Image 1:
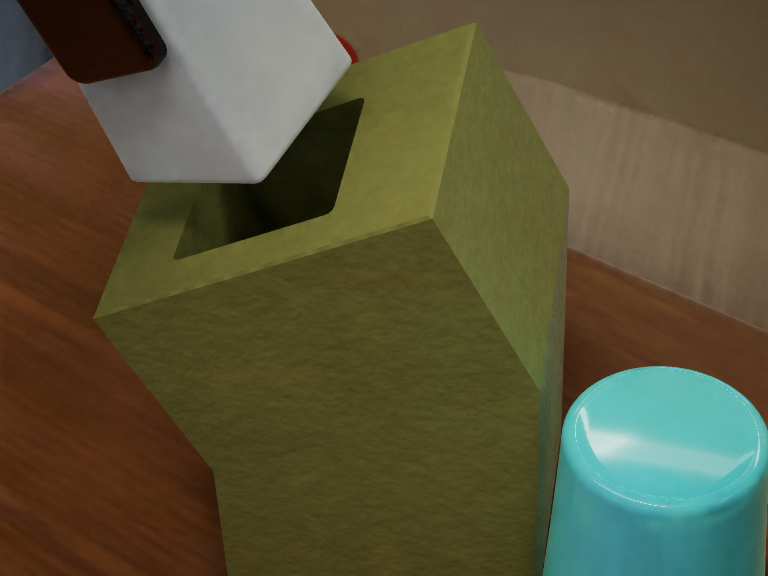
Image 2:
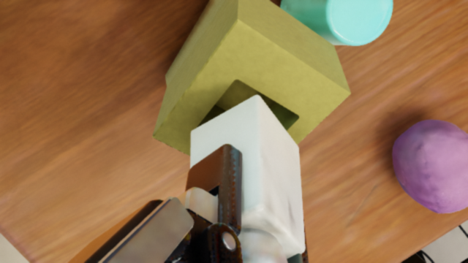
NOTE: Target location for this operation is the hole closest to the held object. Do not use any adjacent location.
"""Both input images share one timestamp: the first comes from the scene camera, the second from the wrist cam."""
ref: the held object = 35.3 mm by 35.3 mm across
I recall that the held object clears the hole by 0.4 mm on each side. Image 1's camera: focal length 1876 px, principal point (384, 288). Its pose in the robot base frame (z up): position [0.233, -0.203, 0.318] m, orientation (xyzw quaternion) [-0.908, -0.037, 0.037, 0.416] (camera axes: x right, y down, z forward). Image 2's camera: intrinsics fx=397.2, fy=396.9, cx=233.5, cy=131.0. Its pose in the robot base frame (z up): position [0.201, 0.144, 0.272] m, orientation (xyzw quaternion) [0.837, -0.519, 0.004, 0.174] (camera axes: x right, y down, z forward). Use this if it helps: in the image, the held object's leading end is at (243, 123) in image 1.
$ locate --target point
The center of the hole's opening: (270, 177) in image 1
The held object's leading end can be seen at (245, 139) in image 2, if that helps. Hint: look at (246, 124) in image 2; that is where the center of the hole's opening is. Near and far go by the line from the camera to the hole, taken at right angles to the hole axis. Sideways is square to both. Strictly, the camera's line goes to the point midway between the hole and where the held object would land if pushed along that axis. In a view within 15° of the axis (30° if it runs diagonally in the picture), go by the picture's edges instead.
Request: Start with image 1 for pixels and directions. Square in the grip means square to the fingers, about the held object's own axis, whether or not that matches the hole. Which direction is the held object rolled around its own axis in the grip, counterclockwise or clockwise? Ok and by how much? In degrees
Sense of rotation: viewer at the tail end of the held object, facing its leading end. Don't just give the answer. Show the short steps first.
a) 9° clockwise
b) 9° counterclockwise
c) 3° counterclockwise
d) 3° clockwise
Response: Across its leading end, its midline runs from (194, 185) to (289, 64)
Square in the fingers, that would run from (205, 185) to (278, 65)
So it's rolled about 9° clockwise
Final answer: a
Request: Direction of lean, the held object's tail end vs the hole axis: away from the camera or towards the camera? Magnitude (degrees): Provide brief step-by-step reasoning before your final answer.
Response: Leading end at (243, 123)
20 mm back along its center line: (192, 42)
If it were straight, that would be at (189, 43)
The difference has a component of 0.9 px towards the camera
At about 2.18 px/mm, that's 0.9 / 2.18 = 0.4 mm
Its tail end leans asin(0.4 / 20) = 1° that way, so its leading end points away from the camera
Final answer: Towards, 1°
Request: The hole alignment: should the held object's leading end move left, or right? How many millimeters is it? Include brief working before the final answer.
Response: Leading end at (243, 123), hole at (270, 177)
Gap along the axis ≈ 12.9 mm
Pushed straight in, it lands at (276, 172)
Its miss has a component of 8.0 px right
Scale that way ≈ 5.1 px/mm
Offset = 8.0 / 5.1 = 1.6 mm
Final answer: Left, 1.6 mm
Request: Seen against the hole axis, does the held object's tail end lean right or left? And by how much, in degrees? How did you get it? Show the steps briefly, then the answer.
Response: Leading end at (243, 123)
20 mm back along its center line: (192, 42)
If it were straight, that would be at (189, 43)
The difference has a component of 3.2 px right
At about 5.37 px/mm, that's 3.2 / 5.37 = 0.6 mm
Its tail end leans asin(0.6 / 20) = 2° that way, so its leading end points left
Final answer: Right, 2°
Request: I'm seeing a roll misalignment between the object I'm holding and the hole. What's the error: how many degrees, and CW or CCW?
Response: 22° CW
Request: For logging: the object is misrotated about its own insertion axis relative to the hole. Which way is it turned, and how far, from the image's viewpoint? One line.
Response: clockwise 22 degrees
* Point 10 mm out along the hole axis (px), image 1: (244, 139)
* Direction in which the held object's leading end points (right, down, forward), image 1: [0.43, 0.71, 0.56]
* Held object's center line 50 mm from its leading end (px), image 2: (247, 230)
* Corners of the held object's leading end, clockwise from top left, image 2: (189, 130), (258, 92), (299, 147), (234, 178)
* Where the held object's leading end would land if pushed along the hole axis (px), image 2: (245, 121)
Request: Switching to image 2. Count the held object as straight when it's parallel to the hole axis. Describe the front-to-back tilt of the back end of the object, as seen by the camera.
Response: Leaning toward the camera
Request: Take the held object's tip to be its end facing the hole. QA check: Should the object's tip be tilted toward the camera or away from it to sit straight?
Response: The tip should be tilted 2° toward the camera.
